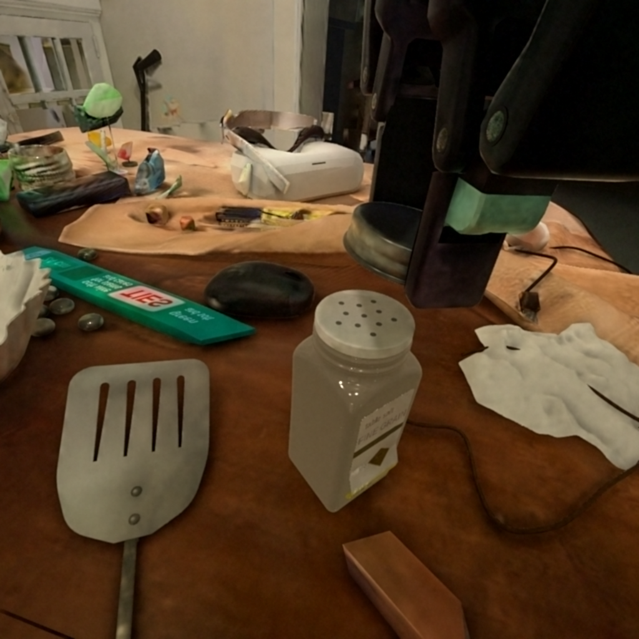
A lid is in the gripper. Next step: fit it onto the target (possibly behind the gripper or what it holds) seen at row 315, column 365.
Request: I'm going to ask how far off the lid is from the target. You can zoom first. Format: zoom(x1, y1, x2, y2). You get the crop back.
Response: zoom(270, 190, 520, 440)
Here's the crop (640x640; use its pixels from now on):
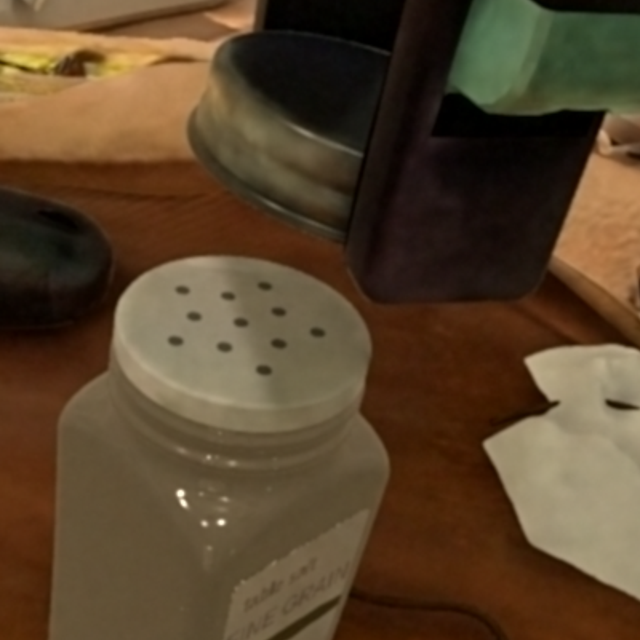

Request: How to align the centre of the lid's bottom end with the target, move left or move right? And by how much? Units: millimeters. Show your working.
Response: Bottom at (345, 172), target at (243, 321)
Gap along the axis ≈ 27.0 mm
Pushed straight on, it lands at (308, 333)
Its miss has a component of 65.9 px right
Scale that way ≈ 6.67 px/mm
Offset = 65.9 / 6.67 = 9.9 mm
Answer: Left, 9.9 mm

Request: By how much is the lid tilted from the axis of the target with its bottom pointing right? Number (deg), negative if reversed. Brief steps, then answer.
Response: Bottom at (345, 172)
10 mm back along its center line: (373, 103)
If it were straight, that would be at (361, 102)
The difference has a component of 12.3 px right
At about 7.96 px/mm, that's 12.3 / 7.96 = 1.5 mm
Its tail end leans asin(1.5 / 10) = 9° that way, so its bottom points left
Answer: -9

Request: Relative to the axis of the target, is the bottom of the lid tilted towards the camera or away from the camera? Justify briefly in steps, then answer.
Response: Bottom at (345, 172)
10 mm back along its center line: (373, 103)
If it were straight, that would be at (361, 102)
The difference has a component of 1.5 px away from the camera
At about 2.95 px/mm, that's 1.5 / 2.95 = 0.5 mm
Its tail end leans asin(0.5 / 10) = 3° that way, so its bottom points towards the camera
Answer: Towards
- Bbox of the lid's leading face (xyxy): [184, 99, 507, 266]
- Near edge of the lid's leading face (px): (337, 248)
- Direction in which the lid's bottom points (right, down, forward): [-0.23, 0.79, 0.57]
